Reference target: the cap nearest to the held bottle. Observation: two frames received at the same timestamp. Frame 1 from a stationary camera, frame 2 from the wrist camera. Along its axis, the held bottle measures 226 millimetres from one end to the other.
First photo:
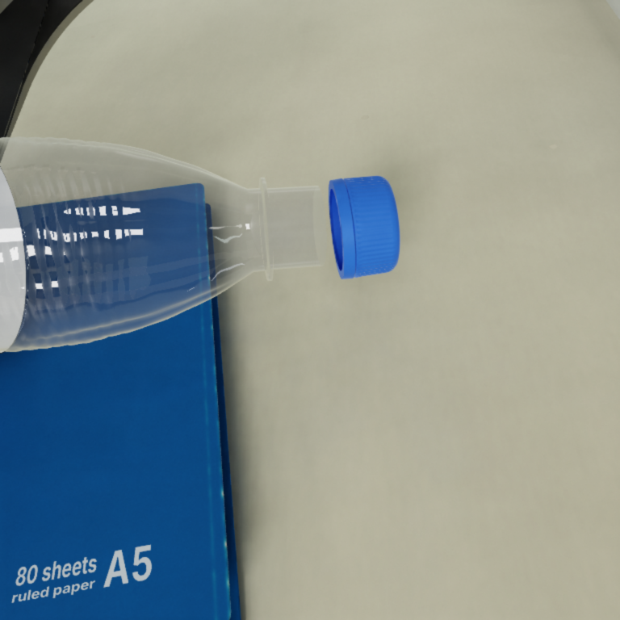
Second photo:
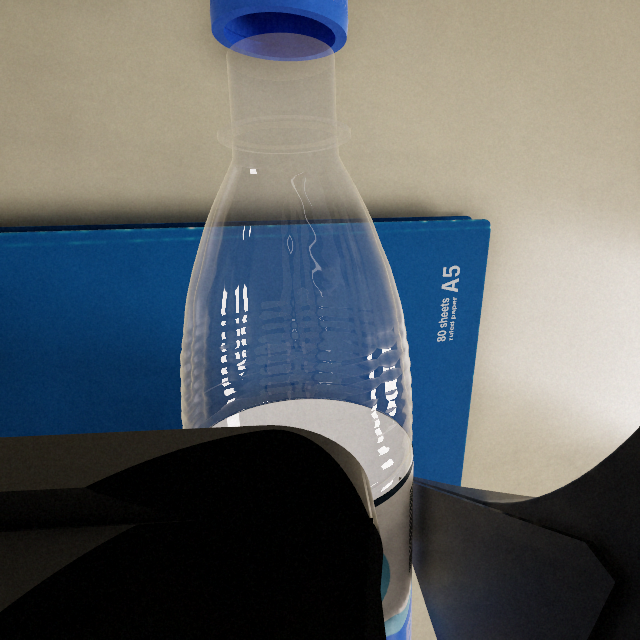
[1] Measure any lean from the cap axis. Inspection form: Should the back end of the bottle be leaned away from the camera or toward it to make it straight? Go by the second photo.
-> The back end should be leaned 5° away from the camera.

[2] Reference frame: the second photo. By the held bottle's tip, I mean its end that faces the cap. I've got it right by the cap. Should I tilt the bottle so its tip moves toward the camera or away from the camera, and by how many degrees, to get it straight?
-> Tip toward the camera, 5°

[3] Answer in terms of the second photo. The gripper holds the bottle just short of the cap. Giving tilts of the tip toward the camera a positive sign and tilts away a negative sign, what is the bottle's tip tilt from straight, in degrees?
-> -5°

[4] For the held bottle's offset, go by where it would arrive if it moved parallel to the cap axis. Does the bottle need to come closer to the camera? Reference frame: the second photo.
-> No.

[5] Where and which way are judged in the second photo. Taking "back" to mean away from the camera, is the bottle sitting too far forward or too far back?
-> too far forward

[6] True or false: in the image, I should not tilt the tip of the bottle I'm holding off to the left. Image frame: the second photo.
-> True
